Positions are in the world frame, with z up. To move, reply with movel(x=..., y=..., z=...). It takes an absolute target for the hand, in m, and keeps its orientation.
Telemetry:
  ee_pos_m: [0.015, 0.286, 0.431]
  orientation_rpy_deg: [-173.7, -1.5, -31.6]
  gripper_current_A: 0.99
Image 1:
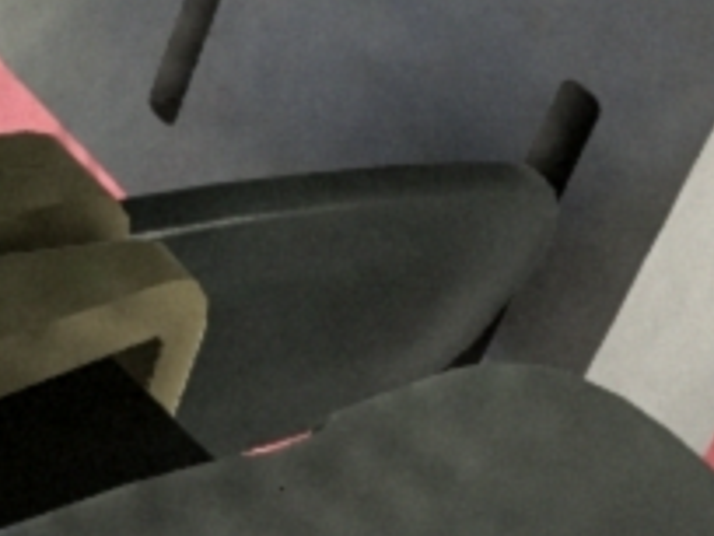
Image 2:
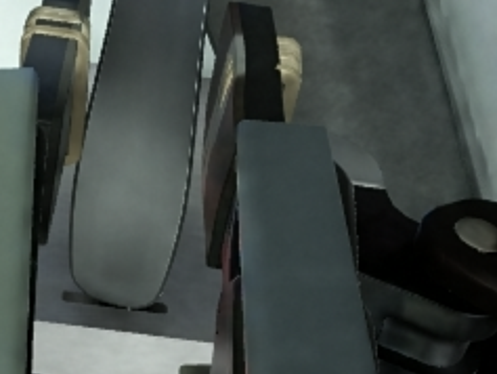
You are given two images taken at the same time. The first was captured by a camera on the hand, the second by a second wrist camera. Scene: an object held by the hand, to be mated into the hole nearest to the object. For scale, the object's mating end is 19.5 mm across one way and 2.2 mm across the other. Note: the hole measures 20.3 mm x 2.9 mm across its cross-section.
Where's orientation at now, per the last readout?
[-173.7, -1.5, -31.6]

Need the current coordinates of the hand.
[0.015, 0.286, 0.431]
